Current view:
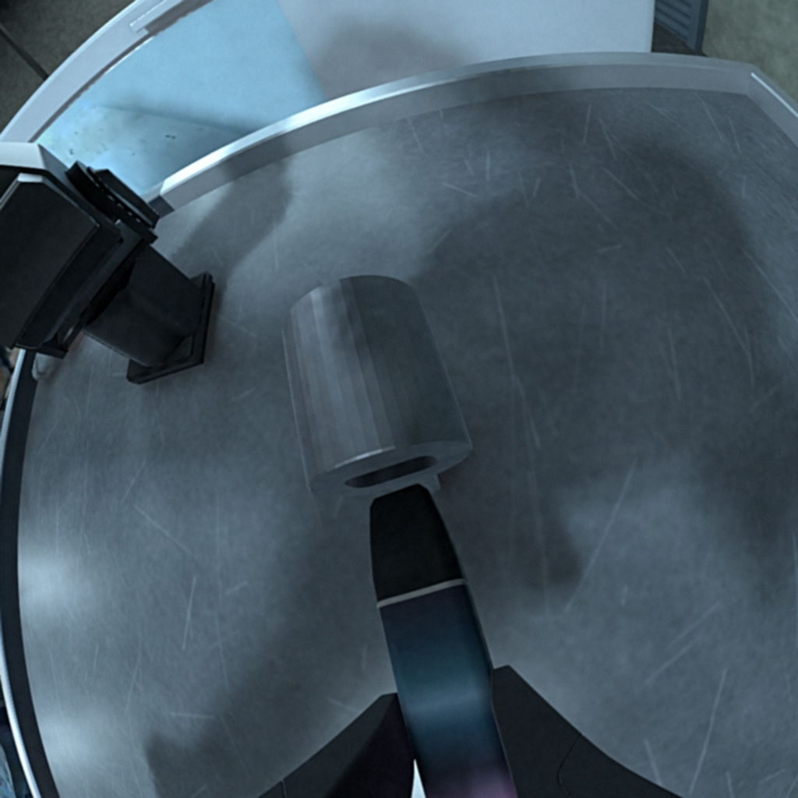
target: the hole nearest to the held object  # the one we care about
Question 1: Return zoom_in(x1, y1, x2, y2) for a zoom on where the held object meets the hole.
zoom_in(140, 308, 630, 798)
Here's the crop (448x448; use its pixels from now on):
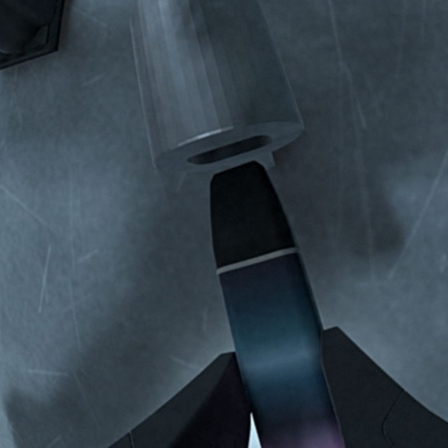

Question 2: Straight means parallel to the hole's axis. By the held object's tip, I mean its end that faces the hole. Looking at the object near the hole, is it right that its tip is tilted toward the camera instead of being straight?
No

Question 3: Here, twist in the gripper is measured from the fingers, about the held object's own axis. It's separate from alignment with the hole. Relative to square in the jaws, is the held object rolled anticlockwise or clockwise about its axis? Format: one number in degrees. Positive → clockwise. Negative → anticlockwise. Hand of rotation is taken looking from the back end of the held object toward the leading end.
-1

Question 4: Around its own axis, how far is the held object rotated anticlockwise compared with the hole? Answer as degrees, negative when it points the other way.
1

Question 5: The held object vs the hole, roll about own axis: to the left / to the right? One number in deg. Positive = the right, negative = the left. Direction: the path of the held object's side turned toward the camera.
-1

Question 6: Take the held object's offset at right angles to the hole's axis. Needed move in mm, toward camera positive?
-4 mm

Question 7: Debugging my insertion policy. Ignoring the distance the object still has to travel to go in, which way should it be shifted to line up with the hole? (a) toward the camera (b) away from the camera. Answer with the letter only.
b

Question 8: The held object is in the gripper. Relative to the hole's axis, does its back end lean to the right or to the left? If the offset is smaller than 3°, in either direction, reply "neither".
neither
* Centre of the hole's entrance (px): (230, 151)
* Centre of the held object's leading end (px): (235, 169)
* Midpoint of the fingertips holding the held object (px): (279, 358)
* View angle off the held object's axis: 66°
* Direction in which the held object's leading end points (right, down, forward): [-0.22, -0.77, 0.60]
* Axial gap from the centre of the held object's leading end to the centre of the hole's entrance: 7 mm
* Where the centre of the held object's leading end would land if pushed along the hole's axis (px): (230, 148)
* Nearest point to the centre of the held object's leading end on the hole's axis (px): (235, 172)
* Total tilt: 14°
